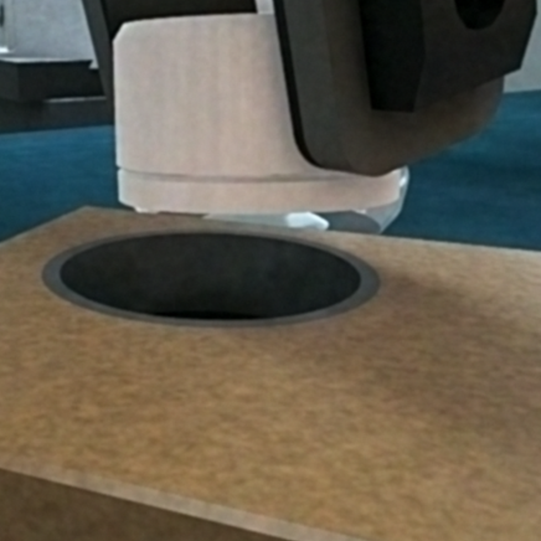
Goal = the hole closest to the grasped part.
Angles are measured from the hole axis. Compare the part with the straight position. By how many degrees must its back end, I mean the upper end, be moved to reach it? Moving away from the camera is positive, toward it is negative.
-3°
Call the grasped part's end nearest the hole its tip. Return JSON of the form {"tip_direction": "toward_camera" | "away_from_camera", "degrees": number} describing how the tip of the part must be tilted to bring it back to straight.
{"tip_direction": "away_from_camera", "degrees": 3}
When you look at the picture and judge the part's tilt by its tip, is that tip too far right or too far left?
The tip is too far right.
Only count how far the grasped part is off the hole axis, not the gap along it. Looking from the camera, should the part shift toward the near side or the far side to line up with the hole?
Far side
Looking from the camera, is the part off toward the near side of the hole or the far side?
Near side
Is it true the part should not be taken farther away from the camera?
No
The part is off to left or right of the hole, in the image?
Right
